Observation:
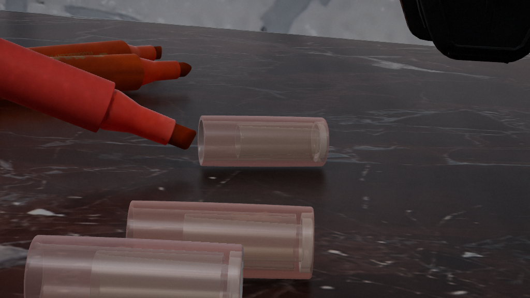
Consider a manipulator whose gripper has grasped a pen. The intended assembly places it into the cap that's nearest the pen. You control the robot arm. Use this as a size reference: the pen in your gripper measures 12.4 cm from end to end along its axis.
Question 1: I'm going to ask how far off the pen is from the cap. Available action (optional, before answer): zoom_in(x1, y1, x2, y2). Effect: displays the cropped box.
zoom_in(100, 100, 210, 210)
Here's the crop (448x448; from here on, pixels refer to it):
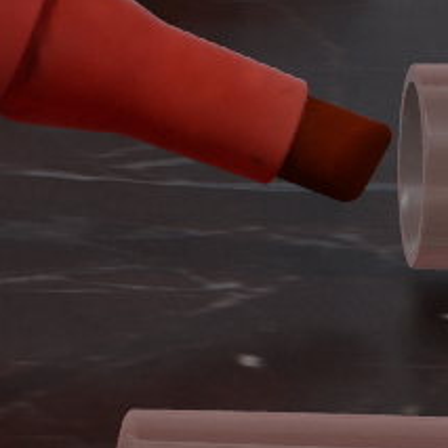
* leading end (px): (380, 169)
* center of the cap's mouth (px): (411, 166)
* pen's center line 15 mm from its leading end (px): (178, 91)
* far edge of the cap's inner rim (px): (400, 166)
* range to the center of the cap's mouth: 28.0 cm
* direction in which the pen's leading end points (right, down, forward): [0.90, 0.35, 0.26]
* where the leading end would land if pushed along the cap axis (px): (414, 169)

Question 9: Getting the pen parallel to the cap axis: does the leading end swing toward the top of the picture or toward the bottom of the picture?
up

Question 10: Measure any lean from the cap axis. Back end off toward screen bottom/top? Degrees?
Toward screen top, 20°

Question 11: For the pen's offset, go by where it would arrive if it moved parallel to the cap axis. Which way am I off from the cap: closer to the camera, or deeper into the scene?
Closer to the camera.

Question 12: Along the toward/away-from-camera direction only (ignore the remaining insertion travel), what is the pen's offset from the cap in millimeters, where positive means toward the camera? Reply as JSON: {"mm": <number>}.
{"mm": 1.9}

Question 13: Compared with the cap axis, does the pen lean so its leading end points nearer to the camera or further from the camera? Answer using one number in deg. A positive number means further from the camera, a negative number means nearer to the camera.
+4

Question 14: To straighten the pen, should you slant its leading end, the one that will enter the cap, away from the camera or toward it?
toward
